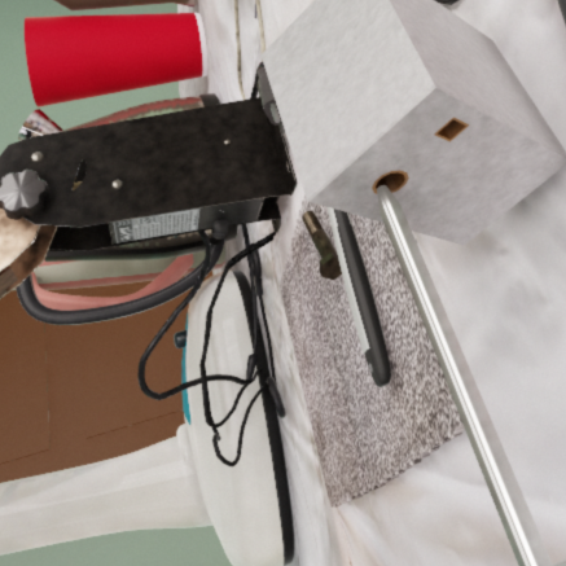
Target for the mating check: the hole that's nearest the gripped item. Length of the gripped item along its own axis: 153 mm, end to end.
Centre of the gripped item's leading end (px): (381,188)
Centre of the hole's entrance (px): (390,182)
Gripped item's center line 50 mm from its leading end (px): (472,410)
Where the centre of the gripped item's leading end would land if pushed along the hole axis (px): (378,180)
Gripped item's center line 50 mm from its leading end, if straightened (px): (473,411)

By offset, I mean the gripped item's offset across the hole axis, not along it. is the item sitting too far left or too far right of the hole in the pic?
too far left

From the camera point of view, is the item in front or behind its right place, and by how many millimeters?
In front, 3.1 mm

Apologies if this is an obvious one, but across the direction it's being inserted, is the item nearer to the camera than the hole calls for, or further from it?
nearer
